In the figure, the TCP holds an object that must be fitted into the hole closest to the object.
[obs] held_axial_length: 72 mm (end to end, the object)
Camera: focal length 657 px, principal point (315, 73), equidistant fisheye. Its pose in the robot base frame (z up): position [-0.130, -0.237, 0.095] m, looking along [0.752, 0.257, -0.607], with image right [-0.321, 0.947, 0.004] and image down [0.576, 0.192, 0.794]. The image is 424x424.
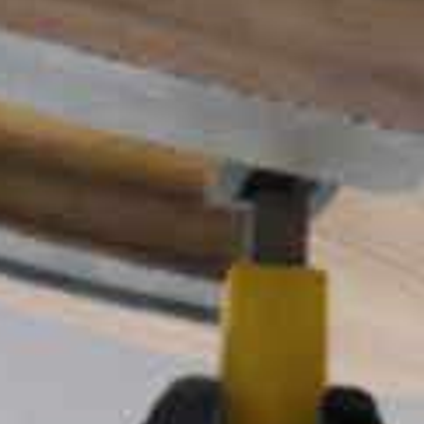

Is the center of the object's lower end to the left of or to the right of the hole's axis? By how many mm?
Right, 0.4 mm
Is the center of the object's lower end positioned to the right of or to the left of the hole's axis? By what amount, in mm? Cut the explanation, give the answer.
Right, 0.4 mm
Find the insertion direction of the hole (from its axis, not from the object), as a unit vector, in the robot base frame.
[0.00, 0.00, -1.00]
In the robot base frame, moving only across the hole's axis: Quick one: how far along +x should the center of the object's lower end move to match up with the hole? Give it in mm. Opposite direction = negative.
-0.2
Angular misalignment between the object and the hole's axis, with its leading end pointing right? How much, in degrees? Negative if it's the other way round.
1
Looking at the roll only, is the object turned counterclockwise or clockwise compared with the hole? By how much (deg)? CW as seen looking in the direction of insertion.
Can't tell exactly from this view: somewhere between 21° clockwise and 10° counterclockwise. I'd look again from closer, or from another side.
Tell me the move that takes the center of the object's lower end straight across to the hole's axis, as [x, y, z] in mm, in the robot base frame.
[-0.2, -0.5, 0.0]
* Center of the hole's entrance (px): (276, 188)
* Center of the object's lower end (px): (277, 201)
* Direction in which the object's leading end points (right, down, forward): [0.02, -0.79, 0.61]
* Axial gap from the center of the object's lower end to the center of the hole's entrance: 3.1 mm
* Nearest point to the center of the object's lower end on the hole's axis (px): (275, 201)
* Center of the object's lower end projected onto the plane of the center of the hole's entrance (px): (277, 189)
